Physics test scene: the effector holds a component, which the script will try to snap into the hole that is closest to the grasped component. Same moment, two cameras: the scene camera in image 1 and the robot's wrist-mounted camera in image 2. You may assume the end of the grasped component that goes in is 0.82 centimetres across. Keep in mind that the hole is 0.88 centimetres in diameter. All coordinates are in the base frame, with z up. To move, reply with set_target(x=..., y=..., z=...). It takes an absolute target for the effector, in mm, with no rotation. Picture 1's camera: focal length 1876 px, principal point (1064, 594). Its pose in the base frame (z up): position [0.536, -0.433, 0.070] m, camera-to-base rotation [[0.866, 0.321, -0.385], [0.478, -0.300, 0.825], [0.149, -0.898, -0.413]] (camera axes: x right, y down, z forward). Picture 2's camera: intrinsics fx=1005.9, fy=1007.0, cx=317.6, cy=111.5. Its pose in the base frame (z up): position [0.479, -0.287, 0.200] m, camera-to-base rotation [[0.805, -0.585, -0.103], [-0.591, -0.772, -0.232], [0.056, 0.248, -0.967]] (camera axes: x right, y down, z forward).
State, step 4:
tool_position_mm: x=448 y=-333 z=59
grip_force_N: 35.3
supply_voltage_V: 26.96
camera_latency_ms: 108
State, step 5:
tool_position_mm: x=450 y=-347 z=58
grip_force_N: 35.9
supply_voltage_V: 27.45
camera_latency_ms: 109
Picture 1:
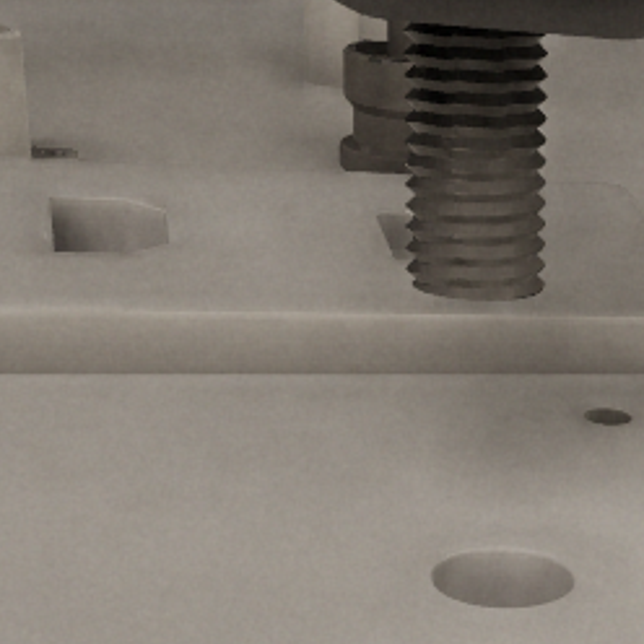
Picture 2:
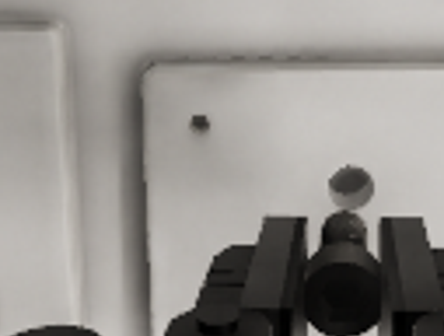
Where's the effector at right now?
x=450 y=-347 z=58
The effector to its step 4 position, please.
set_target(x=448, y=-333, z=59)
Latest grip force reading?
35.9 N
